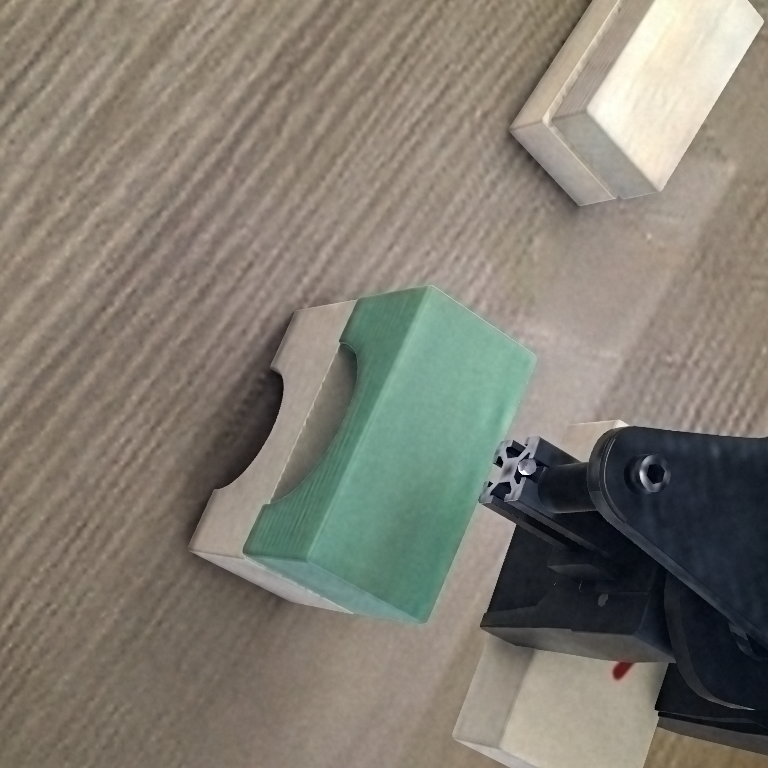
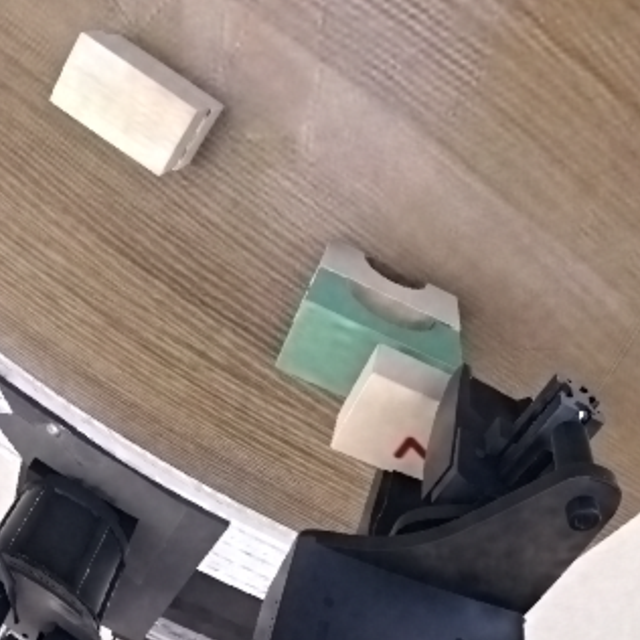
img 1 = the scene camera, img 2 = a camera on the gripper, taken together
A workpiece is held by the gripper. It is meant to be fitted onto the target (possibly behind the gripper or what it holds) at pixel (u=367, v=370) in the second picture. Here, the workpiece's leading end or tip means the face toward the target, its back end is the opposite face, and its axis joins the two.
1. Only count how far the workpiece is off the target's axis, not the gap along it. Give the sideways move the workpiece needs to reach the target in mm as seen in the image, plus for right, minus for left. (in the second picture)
-27 mm
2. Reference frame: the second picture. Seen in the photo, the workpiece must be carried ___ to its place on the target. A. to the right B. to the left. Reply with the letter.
B
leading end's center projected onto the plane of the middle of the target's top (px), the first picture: (458, 591)
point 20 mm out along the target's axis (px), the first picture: (488, 454)
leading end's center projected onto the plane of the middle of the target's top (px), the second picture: (446, 354)
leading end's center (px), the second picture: (451, 420)
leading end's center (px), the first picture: (570, 609)
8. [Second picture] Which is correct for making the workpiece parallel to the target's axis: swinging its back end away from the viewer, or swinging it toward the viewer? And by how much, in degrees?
1° toward
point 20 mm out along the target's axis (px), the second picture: (362, 405)
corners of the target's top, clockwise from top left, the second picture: (304, 298), (464, 372), (423, 431), (273, 368)
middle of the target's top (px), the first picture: (430, 453)
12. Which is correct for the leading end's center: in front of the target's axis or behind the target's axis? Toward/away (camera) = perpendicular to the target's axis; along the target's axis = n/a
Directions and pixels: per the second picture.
in front
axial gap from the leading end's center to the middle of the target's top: 36 mm
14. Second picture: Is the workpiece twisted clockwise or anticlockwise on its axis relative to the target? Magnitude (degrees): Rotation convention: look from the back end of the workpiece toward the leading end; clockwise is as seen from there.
0°
